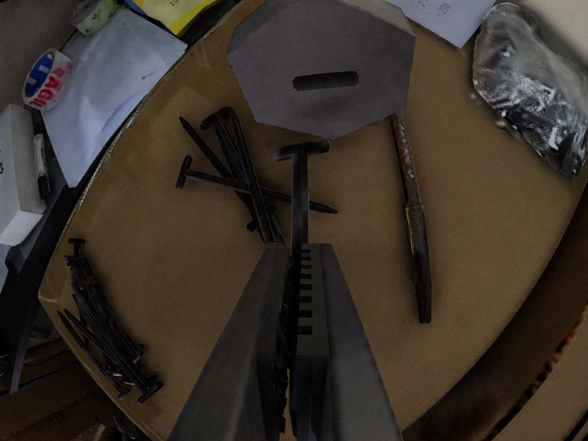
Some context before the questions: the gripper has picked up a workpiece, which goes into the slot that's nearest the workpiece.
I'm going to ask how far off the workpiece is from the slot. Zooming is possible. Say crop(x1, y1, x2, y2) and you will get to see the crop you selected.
crop(150, 50, 450, 350)
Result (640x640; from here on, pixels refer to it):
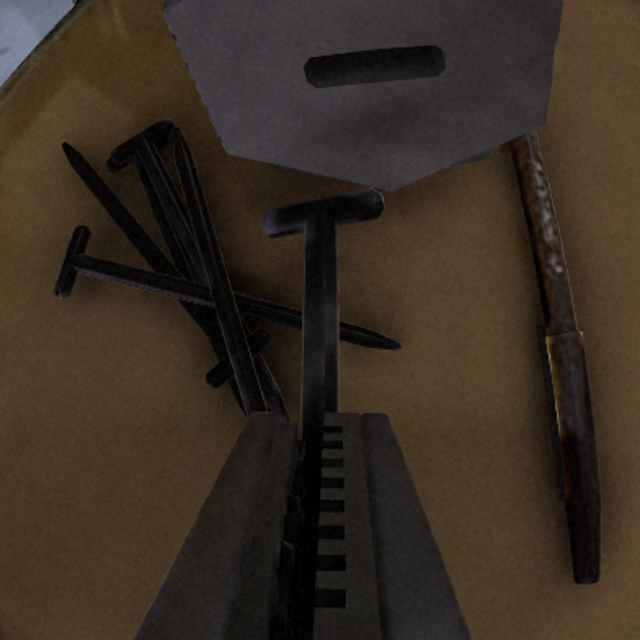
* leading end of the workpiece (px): (321, 201)
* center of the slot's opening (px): (374, 66)
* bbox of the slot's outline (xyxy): [302, 45, 445, 87]
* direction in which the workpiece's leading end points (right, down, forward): [0.02, -0.94, 0.35]
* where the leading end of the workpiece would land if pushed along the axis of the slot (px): (321, 136)
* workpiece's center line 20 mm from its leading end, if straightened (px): (321, 315)

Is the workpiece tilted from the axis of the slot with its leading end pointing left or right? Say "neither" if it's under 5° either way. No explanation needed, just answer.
neither

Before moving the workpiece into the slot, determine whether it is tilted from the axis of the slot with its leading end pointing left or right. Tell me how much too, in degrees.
1° right

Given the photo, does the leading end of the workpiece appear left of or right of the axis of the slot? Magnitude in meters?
0.009 m left

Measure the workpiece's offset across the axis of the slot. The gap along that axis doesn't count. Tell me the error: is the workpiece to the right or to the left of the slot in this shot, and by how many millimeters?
To the left, 9 millimeters

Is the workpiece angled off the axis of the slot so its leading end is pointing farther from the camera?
no

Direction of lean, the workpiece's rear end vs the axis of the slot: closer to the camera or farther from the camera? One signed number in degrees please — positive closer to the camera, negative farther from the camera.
-2

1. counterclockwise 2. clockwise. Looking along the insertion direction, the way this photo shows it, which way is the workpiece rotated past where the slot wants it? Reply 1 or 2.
1

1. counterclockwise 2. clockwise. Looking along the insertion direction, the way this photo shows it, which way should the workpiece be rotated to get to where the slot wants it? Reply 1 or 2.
2

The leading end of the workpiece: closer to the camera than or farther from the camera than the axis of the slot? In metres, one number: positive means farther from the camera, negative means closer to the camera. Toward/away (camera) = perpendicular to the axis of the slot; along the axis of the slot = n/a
0.015

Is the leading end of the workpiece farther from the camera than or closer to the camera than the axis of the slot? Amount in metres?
0.015 m farther

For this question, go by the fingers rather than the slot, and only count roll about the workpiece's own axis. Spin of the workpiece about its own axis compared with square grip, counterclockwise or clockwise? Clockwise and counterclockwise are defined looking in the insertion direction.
counterclockwise
